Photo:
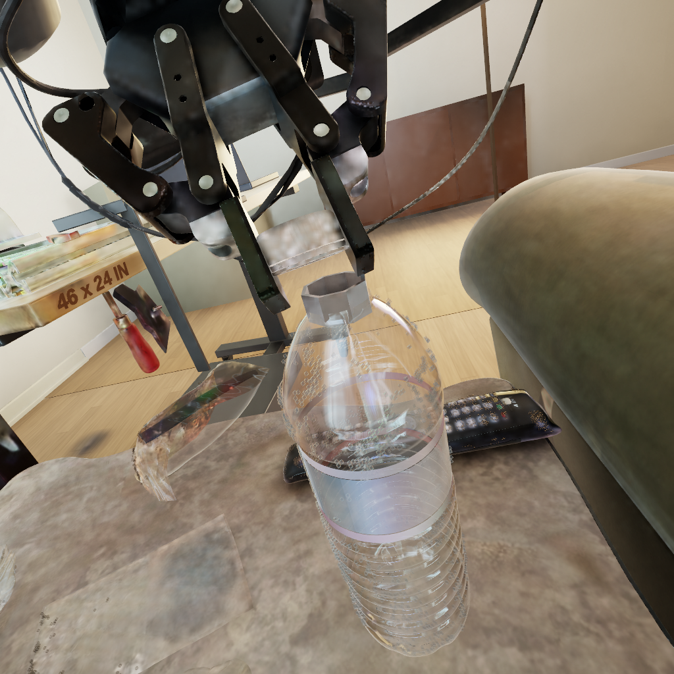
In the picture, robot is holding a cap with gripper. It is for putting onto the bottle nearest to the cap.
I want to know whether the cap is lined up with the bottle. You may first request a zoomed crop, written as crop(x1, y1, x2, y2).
crop(200, 160, 390, 350)
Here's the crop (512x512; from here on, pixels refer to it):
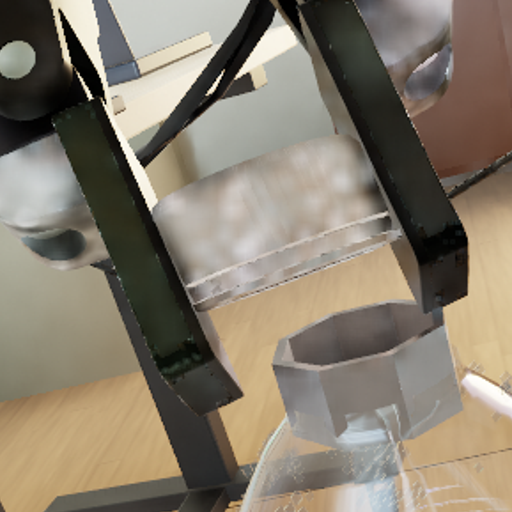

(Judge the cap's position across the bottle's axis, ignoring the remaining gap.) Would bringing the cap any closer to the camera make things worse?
Yes

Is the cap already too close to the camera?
Yes

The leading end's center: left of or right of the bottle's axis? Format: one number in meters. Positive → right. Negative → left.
-0.0057

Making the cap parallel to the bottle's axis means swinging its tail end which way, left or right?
right

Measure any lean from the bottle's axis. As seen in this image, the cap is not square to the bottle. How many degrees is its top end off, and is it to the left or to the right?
5 degrees, to the left

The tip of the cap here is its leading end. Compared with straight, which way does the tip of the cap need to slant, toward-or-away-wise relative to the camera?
Away from the camera

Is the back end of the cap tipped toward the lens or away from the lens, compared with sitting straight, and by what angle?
Away from the lens, 15°

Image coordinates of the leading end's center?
[297, 277]

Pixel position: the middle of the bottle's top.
[357, 332]

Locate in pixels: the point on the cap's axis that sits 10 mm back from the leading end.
[269, 202]

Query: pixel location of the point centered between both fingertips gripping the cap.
[324, 333]

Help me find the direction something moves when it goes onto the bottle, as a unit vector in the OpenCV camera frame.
[0.24, 0.87, 0.43]

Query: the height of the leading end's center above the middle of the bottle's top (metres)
0.0099 m

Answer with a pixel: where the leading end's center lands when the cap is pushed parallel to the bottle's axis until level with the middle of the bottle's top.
[317, 349]
